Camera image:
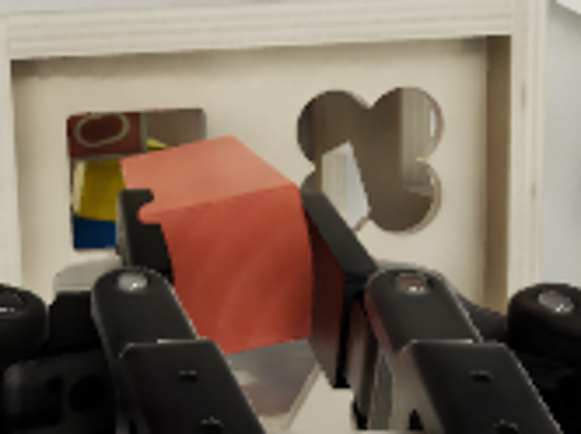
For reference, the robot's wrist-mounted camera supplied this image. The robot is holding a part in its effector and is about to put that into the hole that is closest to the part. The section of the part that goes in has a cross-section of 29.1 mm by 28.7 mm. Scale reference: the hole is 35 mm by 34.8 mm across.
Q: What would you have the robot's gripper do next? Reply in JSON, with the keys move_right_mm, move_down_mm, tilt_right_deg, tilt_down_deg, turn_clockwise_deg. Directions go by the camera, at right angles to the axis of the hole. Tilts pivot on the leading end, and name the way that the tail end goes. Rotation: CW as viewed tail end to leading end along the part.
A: {"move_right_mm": -12.2, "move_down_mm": -5.1, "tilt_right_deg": 5, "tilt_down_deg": -3, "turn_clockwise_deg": 11}
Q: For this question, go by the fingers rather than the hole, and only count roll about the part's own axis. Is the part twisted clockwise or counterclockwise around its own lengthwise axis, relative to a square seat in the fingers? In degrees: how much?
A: 13° counterclockwise
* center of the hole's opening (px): [138, 180]
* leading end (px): [188, 201]
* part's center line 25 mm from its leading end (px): [203, 227]
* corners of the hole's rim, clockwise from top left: [65, 114], [205, 107], [209, 245], [72, 254]
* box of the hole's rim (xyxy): [65, 107, 209, 254]
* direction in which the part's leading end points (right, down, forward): [-0.01, -0.16, 0.99]
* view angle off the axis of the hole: 13°
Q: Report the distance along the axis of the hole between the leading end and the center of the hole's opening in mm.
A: Can't tell exactly when looking along the axis: roughly 0 to 8 mm. A side view would help.
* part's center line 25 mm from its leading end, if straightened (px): [214, 221]
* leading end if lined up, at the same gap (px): [140, 182]
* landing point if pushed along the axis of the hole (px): [186, 200]
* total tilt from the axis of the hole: 6°
